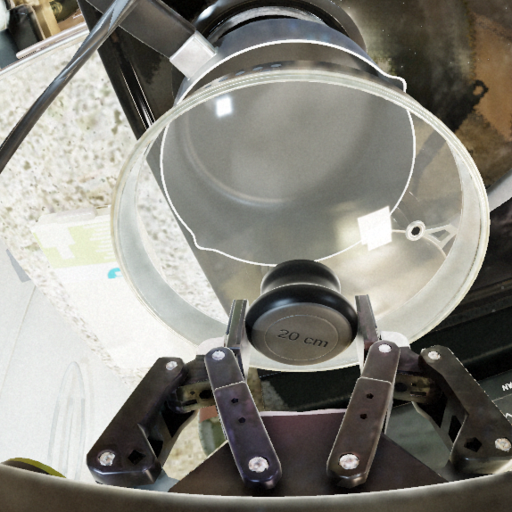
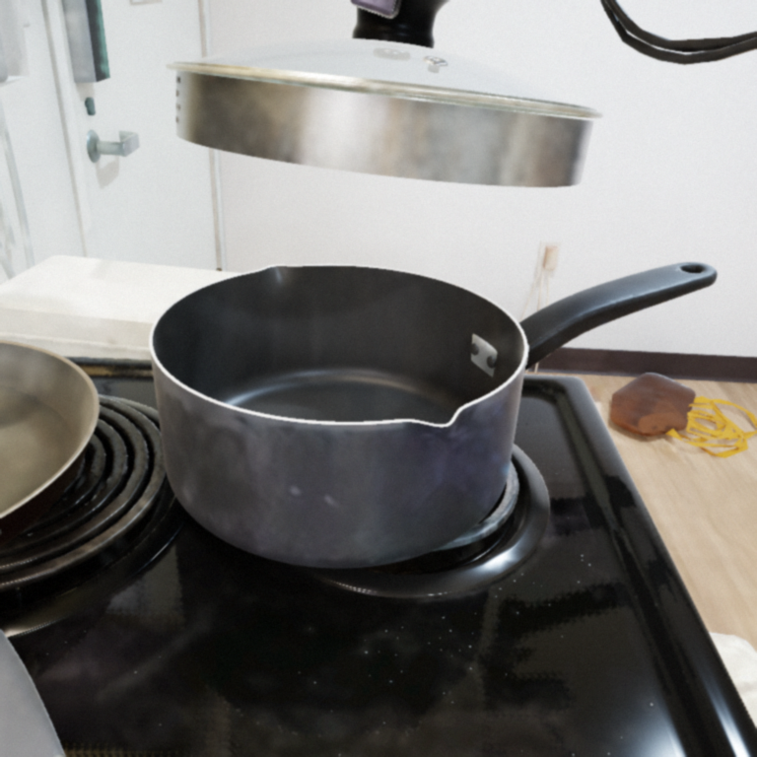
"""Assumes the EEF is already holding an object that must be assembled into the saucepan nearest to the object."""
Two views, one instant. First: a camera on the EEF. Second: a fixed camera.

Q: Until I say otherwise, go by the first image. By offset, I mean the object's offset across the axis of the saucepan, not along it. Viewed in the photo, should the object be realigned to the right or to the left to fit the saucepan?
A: Right
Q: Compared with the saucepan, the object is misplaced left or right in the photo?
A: Left
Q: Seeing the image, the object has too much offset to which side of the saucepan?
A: The left
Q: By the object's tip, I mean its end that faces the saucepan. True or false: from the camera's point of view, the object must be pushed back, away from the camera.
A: True
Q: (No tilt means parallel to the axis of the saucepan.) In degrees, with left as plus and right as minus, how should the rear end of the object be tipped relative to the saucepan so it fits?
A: -7°
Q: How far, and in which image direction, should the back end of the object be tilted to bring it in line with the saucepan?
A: 7° to the right
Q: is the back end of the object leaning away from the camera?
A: no
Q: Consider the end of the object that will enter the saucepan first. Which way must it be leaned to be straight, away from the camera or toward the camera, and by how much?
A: Toward the camera, 4°
